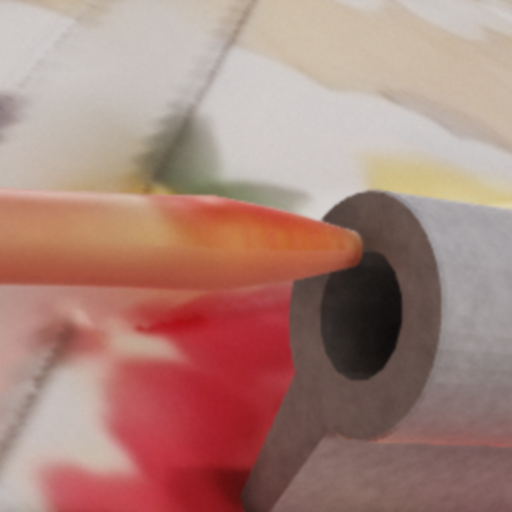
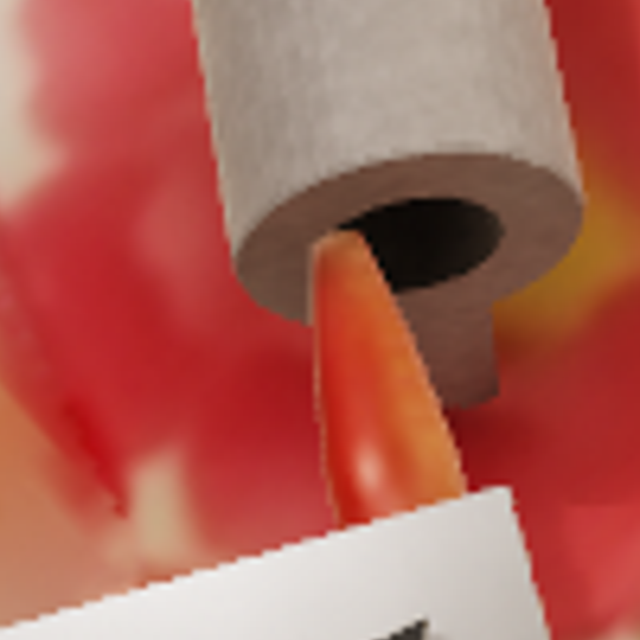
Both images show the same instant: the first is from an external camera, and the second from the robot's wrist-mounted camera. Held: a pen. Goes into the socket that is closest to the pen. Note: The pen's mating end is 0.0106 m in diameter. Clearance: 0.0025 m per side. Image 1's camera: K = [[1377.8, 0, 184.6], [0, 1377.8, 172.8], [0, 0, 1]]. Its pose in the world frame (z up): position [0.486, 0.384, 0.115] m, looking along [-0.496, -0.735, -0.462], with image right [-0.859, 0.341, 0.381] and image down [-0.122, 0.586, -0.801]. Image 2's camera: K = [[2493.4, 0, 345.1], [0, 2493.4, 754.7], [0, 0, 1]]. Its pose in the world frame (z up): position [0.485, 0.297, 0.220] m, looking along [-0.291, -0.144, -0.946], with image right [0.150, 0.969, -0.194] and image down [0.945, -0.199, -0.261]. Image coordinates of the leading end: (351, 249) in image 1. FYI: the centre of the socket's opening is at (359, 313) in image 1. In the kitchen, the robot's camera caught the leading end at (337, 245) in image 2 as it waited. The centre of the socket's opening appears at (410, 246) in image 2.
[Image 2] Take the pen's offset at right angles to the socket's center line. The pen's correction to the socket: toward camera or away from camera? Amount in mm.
Away from camera, 5 mm.

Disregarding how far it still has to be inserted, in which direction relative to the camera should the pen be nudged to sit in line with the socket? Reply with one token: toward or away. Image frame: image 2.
away

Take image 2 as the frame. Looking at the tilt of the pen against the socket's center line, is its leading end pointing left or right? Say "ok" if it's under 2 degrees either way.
left

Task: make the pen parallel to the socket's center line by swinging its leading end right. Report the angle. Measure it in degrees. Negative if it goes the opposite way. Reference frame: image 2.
+4

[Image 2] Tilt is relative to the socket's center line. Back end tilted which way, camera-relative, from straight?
Away from the camera.

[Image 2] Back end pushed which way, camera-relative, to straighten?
Toward the camera.
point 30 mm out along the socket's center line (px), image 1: (136, 293)
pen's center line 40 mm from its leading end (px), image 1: (47, 238)
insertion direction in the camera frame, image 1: [0.86, 0.12, 0.50]
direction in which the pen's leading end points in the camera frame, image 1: [0.85, 0.06, 0.53]
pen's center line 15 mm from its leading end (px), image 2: (378, 412)
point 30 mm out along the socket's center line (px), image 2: (469, 580)
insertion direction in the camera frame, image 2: [-0.15, -0.94, 0.29]
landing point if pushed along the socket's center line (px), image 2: (335, 231)
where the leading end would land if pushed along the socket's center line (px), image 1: (359, 250)

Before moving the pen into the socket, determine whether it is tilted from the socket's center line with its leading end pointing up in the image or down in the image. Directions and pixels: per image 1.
up

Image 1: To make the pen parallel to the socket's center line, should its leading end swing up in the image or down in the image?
down

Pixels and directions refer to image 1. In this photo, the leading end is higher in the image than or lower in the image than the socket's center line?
higher

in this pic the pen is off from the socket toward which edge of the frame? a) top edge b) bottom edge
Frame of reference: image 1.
a
